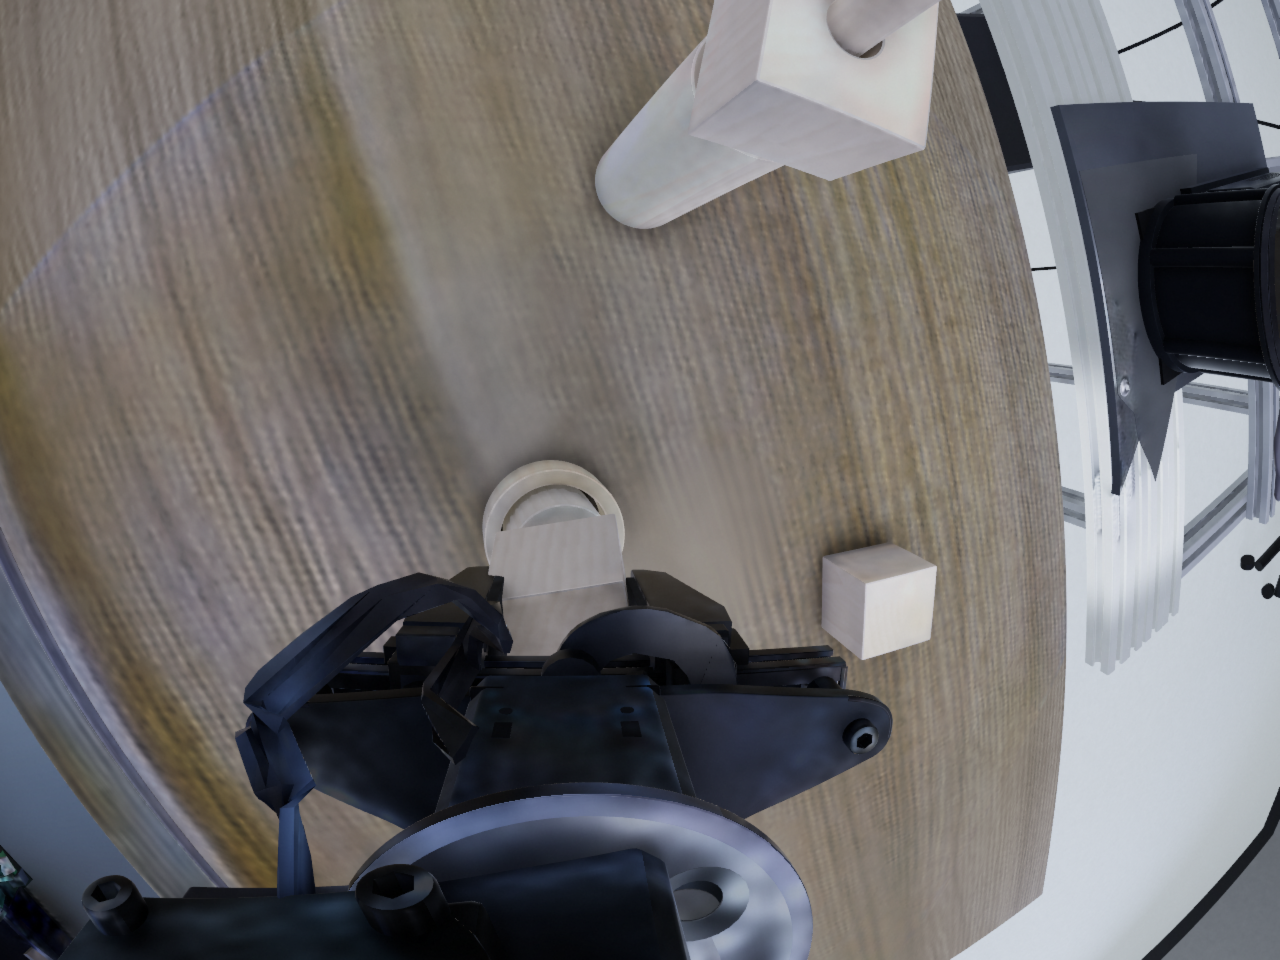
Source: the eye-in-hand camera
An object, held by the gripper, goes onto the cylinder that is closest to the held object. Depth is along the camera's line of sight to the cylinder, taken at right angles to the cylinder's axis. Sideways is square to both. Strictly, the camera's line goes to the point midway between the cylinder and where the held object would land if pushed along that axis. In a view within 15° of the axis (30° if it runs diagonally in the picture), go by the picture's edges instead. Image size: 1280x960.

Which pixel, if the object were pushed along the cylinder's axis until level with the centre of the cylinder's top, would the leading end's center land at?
(558, 556)
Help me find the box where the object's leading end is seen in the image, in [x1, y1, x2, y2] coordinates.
[495, 512, 631, 627]
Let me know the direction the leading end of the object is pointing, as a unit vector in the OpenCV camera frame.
[-0.10, -0.42, 0.90]
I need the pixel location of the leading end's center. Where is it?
(565, 572)
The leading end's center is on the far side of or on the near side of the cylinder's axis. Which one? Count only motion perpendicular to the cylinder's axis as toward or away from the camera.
Near side
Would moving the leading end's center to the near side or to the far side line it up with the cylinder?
Far side
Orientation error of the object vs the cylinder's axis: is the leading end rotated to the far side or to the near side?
Near side
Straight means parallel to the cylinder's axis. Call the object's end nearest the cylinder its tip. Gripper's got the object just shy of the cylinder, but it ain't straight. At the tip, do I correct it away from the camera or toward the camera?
Away
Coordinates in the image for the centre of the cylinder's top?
(564, 557)
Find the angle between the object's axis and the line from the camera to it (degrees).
33°
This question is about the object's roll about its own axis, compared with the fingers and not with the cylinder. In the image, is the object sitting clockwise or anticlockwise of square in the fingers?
anticlockwise
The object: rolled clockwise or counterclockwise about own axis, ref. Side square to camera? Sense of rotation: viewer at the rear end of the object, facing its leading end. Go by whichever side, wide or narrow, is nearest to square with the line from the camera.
Counterclockwise
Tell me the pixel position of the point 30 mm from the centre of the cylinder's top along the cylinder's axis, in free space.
(584, 599)
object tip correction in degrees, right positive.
-13
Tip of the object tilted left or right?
Right
